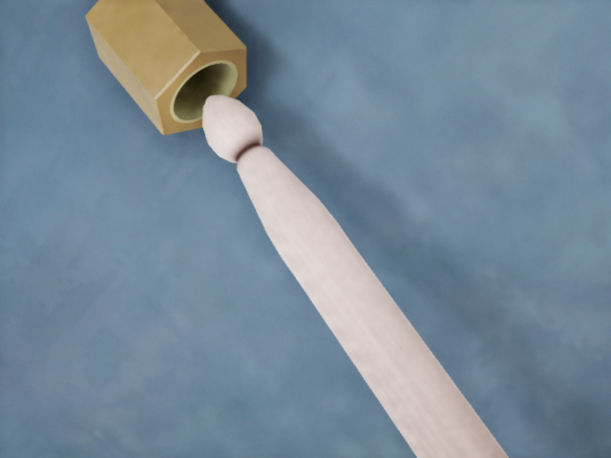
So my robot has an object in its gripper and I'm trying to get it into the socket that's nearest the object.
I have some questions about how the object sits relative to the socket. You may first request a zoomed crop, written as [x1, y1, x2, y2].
[170, 30, 420, 280]
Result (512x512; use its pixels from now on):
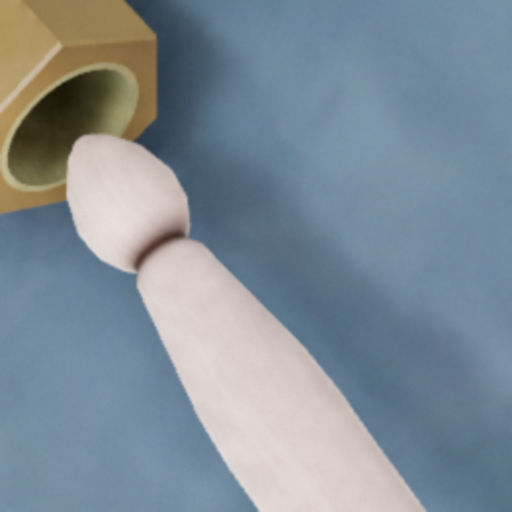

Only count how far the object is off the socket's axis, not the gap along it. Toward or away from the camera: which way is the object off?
Away from the camera

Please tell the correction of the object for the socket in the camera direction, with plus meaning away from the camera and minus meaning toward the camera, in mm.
-1.6 mm

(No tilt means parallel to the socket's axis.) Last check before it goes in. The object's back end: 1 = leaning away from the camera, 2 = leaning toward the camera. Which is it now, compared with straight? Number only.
2

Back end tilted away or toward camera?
toward
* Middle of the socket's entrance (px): (71, 129)
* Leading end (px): (81, 140)
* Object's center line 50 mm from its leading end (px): (307, 454)
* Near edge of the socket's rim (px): (43, 97)
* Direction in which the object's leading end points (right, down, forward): [-0.55, -0.77, 0.33]
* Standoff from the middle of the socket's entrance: 1.2 mm
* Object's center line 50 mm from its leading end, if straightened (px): (340, 438)
